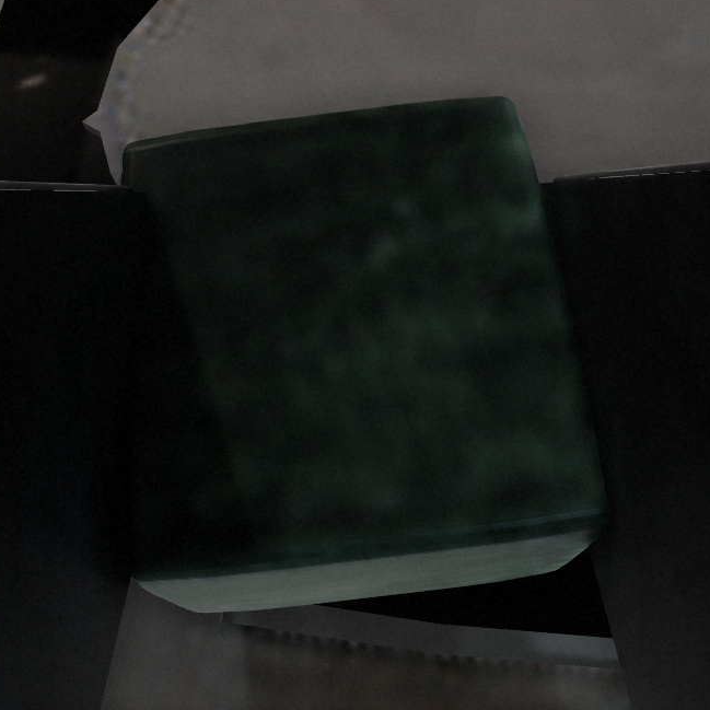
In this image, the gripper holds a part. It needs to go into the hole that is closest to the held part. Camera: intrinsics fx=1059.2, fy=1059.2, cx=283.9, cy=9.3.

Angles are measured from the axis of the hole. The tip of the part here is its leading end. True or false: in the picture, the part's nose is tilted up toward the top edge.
True

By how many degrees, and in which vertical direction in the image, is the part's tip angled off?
2° up

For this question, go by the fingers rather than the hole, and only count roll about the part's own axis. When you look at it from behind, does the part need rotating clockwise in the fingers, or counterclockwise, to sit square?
clockwise

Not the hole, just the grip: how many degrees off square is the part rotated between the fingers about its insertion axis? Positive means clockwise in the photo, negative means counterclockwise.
-6°

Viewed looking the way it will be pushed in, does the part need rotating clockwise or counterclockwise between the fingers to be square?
clockwise

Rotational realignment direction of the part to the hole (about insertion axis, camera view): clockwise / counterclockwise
clockwise

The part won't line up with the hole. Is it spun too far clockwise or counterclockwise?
It's spun 11° too far counterclockwise.

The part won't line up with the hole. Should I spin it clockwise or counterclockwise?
Spin it 11° clockwise.

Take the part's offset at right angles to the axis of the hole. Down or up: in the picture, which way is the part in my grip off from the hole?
up

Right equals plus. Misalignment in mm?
-7.6 mm

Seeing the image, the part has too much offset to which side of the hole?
The left

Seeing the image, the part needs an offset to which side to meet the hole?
The right
